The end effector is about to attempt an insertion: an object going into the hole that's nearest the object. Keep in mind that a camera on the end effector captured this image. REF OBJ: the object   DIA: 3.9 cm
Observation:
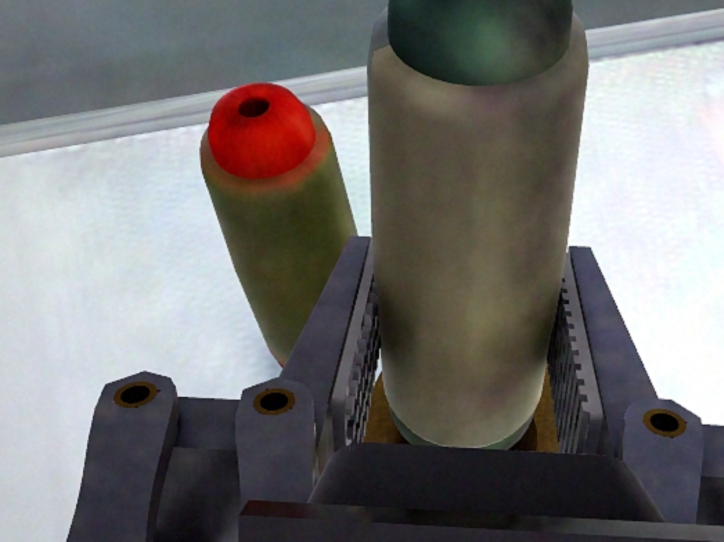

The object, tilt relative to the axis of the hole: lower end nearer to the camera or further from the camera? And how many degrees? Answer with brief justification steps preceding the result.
If it were straight, the object would be seen about 25° from end-on
It's seen about 31° from end-on
Its tail end leans 31 - 25 = 6° further from the camera, so its lower end points nearer to the camera
Answer: nearer, 6 degrees

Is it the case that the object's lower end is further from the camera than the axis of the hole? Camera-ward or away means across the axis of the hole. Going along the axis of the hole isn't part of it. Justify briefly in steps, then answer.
Lower end at (461, 395), hole at (461, 435)
Gap along the axis ≈ 15.9 mm
Pushed straight in, it lands at (461, 421)
Its miss has a component of 14.2 px further from the camera
Scale that way ≈ 3.41 px/mm
Offset = 14.2 / 3.41 = 4.2 mm
Answer: yes
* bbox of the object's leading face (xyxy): [388, 336, 534, 462]
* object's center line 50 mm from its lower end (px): (467, 268)
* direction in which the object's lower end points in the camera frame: [0.01, 0.60, 0.80]
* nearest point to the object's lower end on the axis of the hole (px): (462, 410)
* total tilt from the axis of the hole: 6 degrees
